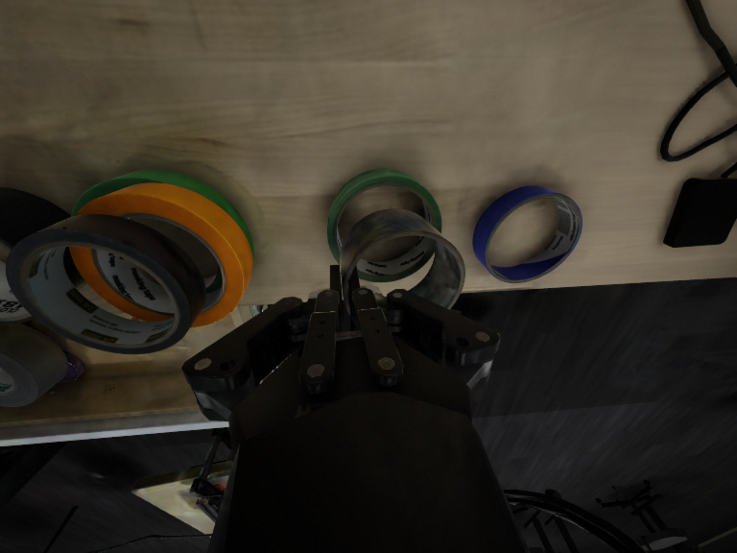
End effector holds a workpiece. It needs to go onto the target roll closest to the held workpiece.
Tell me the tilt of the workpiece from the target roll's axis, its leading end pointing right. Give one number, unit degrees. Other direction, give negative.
-4

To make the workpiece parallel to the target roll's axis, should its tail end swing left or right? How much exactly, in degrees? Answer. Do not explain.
4° left

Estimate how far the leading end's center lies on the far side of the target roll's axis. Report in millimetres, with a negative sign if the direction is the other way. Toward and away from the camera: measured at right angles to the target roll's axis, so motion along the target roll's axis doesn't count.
+16.1

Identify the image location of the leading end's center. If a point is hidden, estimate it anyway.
[388, 257]

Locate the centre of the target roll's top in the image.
[385, 235]

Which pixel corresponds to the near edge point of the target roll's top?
[366, 178]

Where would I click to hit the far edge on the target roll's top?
[399, 280]

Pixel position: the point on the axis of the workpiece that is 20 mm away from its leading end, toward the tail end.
[394, 269]

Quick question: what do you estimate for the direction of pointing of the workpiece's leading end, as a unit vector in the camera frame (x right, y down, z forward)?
[-0.14, -0.49, 0.86]

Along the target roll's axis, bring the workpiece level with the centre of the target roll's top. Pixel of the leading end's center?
[387, 253]
